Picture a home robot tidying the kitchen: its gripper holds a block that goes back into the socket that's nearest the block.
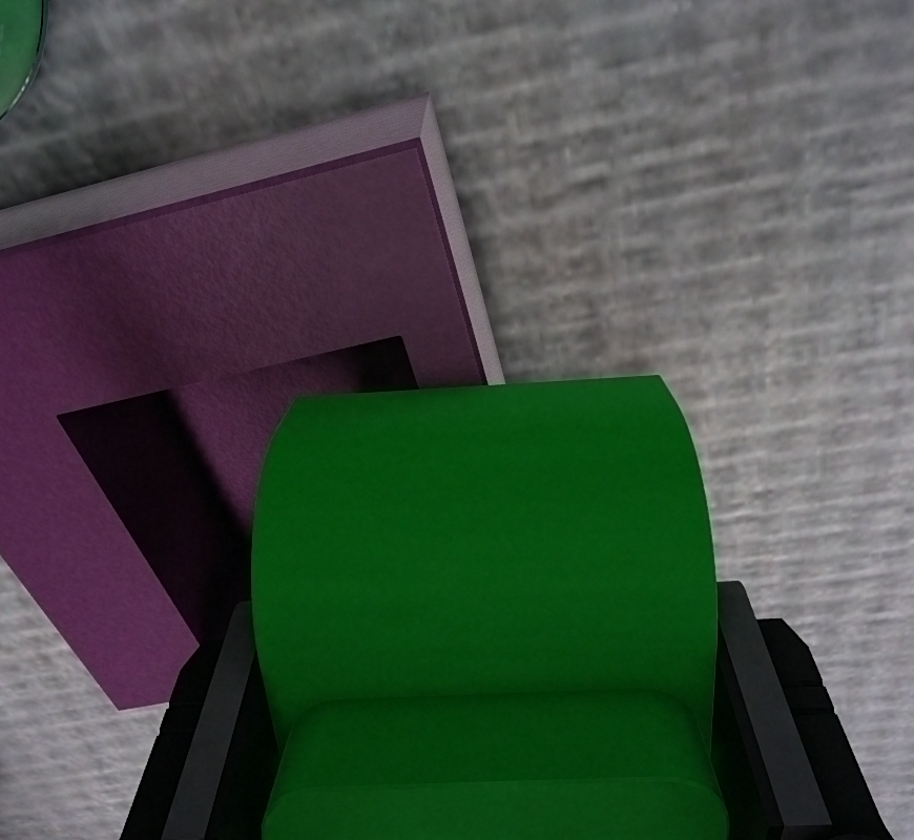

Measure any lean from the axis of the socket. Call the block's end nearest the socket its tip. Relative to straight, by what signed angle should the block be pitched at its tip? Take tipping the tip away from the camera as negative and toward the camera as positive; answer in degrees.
+9.6°
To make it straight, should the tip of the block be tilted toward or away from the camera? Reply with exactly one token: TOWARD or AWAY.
TOWARD
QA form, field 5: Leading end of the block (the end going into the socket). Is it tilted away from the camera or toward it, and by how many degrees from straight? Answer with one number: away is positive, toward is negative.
9.6°
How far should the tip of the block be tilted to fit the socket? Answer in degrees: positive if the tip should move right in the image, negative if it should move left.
-3.0°
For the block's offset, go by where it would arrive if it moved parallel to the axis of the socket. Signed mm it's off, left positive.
-36.6 mm
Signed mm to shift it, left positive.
36.6 mm
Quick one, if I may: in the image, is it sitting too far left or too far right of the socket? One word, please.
right
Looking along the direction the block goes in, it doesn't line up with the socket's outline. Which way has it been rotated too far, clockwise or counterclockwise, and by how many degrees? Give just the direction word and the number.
clockwise 9.9
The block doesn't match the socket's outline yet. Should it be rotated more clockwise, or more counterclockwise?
It should be rotated more counterclockwise.
